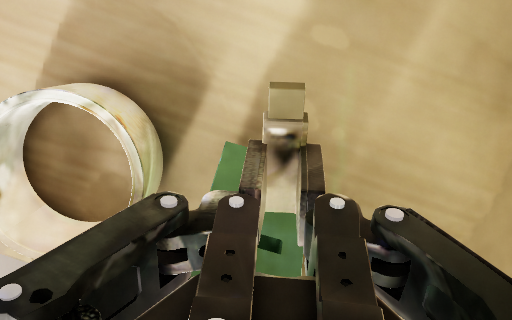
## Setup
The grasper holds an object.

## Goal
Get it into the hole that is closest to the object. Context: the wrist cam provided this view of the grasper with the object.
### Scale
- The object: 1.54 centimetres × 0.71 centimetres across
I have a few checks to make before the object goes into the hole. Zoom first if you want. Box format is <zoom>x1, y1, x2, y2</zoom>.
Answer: <zoom>190, 70, 400, 280</zoom>
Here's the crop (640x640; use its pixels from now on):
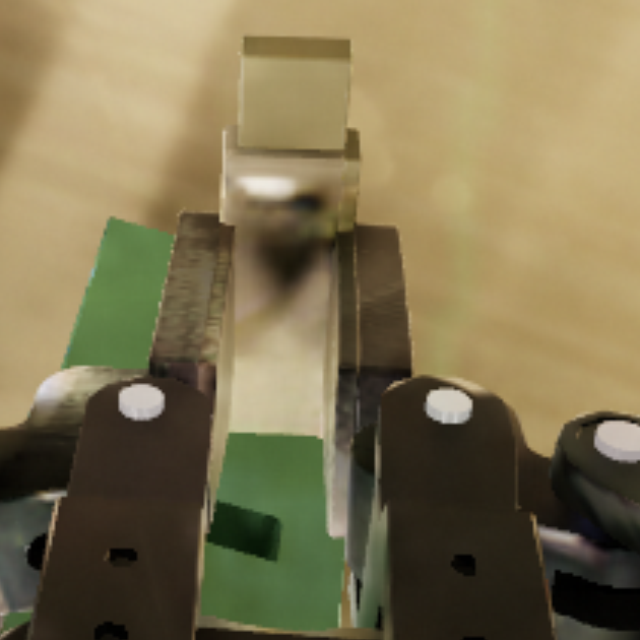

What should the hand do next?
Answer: Swing the object's back end 12° right and 4° away from the camera, pivoting on its leading end. Twist it 7° clockwise, as seen from its back end. Move the object 1.2 mm left and 1.4 mm away from the camera. Then slide it straight in.

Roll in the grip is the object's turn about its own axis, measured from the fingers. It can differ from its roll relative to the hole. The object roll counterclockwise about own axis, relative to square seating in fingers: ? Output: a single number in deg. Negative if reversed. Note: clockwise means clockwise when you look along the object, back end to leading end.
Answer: 2

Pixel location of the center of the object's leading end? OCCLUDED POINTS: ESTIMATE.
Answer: (273, 418)

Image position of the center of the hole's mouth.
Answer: (223, 524)

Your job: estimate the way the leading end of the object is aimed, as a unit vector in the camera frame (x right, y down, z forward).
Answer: [-0.02, 0.77, 0.64]

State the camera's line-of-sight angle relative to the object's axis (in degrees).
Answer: 45°

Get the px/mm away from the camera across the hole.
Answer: 5.2

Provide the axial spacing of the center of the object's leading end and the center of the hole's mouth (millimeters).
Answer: 23.2 mm

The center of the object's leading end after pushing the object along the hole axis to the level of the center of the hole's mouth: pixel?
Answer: (228, 534)
